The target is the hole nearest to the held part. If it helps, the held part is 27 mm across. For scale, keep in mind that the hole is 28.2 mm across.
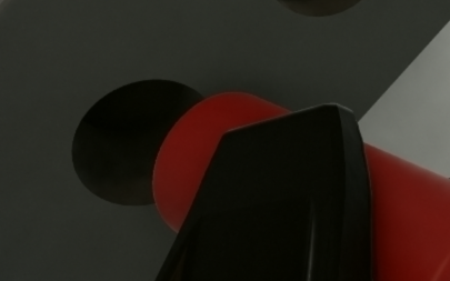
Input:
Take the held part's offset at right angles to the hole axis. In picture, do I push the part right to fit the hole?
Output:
No

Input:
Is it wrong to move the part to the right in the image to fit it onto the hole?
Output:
Yes

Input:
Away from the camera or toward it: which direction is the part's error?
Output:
Toward the camera.

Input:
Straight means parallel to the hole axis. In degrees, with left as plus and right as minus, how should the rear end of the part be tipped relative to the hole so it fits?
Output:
+19.8°

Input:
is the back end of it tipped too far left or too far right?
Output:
right

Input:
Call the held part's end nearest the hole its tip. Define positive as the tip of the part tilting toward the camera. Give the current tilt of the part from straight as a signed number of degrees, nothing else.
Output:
-1.9

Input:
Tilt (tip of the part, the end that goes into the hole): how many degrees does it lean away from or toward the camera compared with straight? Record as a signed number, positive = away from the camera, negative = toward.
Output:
1.9°
